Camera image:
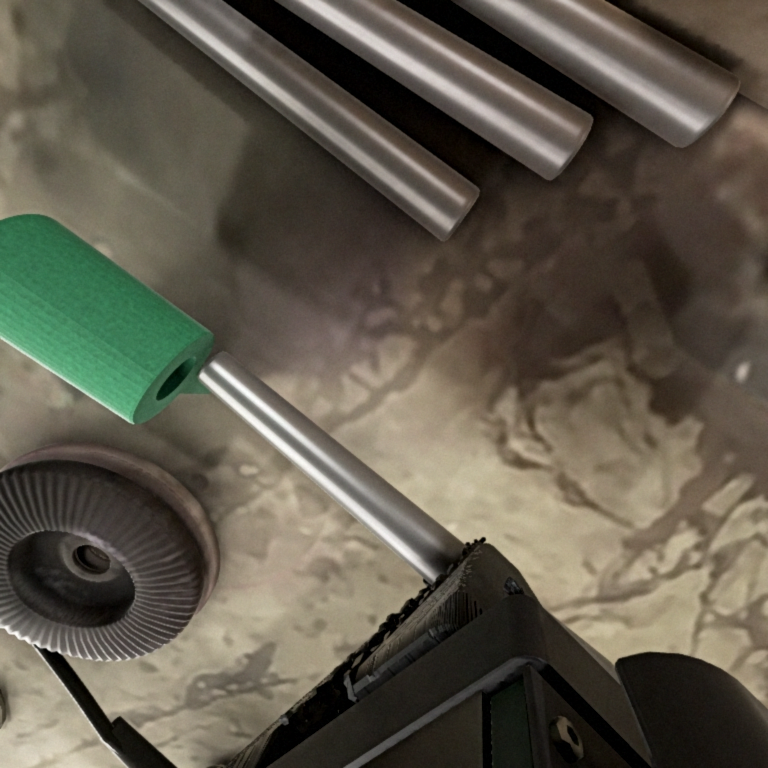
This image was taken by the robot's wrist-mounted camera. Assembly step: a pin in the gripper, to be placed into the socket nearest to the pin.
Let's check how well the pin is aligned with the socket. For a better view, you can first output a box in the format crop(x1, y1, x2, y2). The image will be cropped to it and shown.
crop(100, 270, 320, 490)
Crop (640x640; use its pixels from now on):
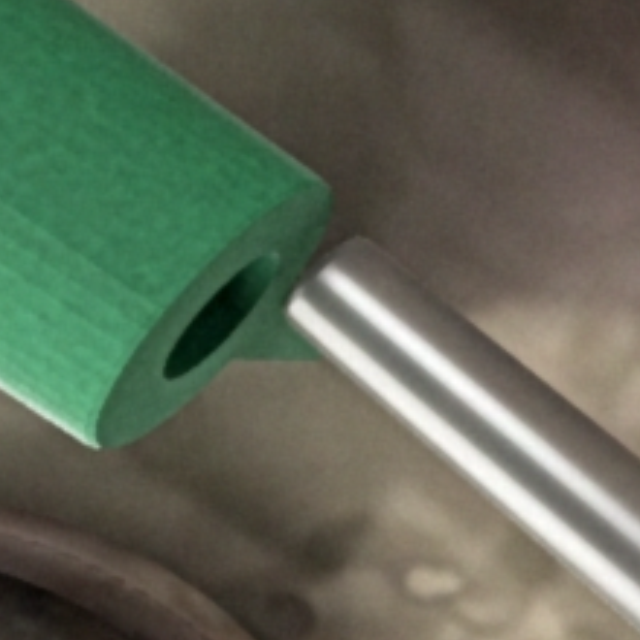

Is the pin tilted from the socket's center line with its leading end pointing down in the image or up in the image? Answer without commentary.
up

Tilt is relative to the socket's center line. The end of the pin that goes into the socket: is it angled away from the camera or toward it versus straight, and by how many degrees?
Away from the camera, 2.0°

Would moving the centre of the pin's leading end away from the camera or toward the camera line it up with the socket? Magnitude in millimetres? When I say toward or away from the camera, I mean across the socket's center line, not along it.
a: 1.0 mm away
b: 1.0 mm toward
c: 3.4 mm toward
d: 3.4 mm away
c

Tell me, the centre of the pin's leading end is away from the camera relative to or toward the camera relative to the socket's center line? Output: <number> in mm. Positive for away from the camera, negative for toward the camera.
+3.4
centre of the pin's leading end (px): (321, 273)
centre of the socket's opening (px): (223, 315)
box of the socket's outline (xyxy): [163, 252, 278, 379]
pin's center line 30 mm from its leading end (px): (569, 482)
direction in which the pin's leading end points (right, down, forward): [-0.74, -0.66, -0.11]
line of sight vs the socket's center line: 76.6°
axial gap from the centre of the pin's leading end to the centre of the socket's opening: 3.3 mm
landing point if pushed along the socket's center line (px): (290, 252)
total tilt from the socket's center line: 5.3°
